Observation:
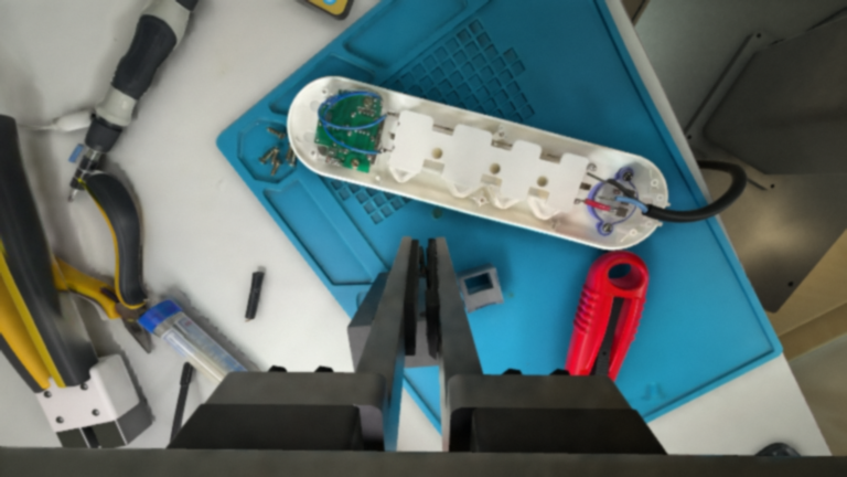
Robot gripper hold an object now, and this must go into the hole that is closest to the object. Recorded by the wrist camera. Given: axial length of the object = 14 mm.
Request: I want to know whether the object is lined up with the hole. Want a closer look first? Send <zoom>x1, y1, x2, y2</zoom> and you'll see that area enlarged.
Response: <zoom>370, 210, 490, 330</zoom>
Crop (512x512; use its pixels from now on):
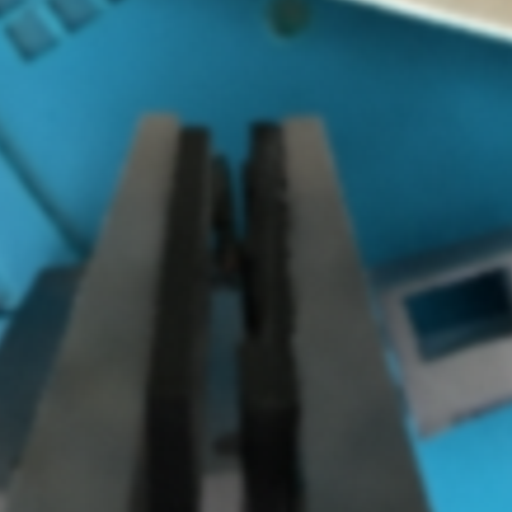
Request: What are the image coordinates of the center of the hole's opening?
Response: (245, 443)
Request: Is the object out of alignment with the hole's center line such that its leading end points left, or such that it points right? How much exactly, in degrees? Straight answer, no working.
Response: 0 degrees
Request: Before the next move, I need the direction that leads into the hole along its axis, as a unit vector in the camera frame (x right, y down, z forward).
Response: [0.11, 0.98, 0.19]
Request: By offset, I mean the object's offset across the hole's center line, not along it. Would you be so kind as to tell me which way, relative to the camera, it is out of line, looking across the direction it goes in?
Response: Away from the camera
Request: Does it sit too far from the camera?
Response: Yes.
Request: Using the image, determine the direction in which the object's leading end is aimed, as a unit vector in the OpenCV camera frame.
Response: [0.11, 0.98, 0.19]
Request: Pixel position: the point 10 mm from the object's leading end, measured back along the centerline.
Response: (221, 194)
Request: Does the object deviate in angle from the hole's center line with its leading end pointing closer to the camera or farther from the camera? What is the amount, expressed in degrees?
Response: 0 degrees
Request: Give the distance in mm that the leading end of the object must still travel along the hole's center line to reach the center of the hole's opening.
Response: 15.8 mm
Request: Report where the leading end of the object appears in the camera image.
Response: (231, 289)
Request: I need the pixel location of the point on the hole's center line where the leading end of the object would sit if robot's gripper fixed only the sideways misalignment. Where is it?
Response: (228, 296)
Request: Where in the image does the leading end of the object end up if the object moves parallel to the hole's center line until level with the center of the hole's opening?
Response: (248, 434)
